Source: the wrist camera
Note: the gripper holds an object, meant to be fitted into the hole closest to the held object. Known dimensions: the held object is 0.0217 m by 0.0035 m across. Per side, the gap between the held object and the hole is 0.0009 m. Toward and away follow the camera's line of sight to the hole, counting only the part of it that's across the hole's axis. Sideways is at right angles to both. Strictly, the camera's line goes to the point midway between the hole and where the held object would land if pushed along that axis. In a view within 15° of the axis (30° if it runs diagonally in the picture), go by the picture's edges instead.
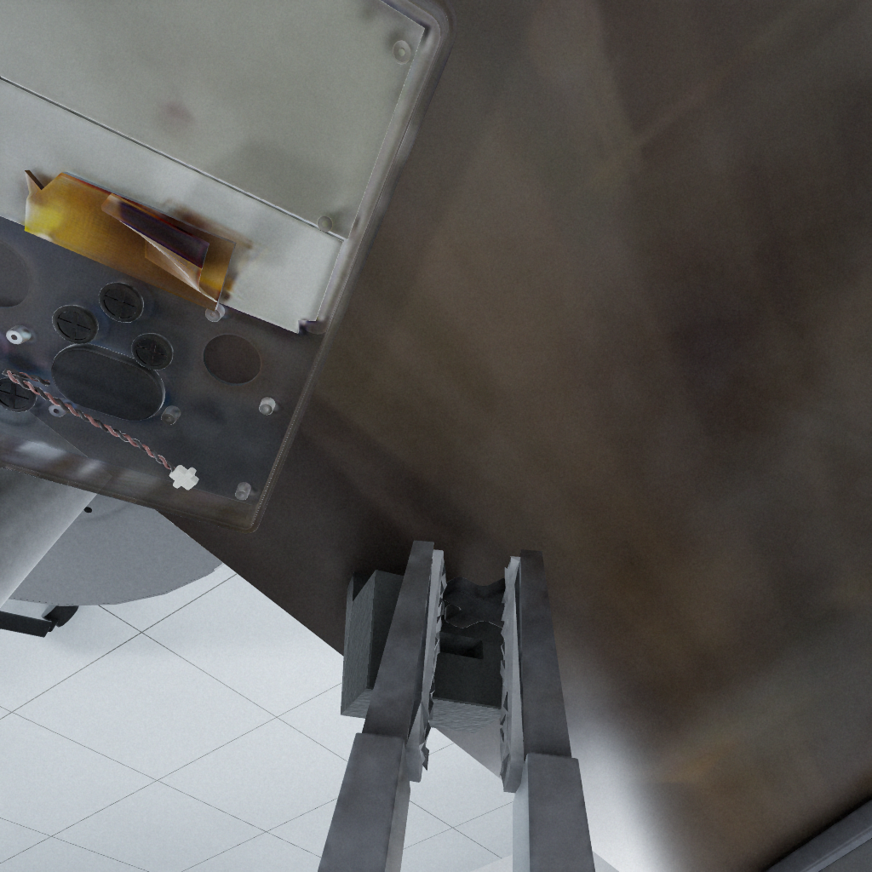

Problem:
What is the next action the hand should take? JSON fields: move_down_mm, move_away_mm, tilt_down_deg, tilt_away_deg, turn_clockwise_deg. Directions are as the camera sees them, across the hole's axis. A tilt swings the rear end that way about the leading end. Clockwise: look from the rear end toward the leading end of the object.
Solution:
{"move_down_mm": 2.5, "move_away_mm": 0.0, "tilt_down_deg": -13, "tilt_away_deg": -9, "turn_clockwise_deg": -3}
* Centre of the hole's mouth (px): (442, 642)
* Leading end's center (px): (452, 618)
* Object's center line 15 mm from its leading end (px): (496, 597)
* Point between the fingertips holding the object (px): (475, 572)
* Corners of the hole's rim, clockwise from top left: (400, 623), (482, 639), (483, 659), (399, 644)
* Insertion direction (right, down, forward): [-0.43, 0.65, 0.63]
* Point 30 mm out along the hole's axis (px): (501, 586)
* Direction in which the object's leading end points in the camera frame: [-0.66, 0.51, 0.55]
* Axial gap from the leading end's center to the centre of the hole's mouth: 9.3 mm
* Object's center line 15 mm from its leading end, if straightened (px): (481, 590)
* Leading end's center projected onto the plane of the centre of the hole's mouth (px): (436, 634)
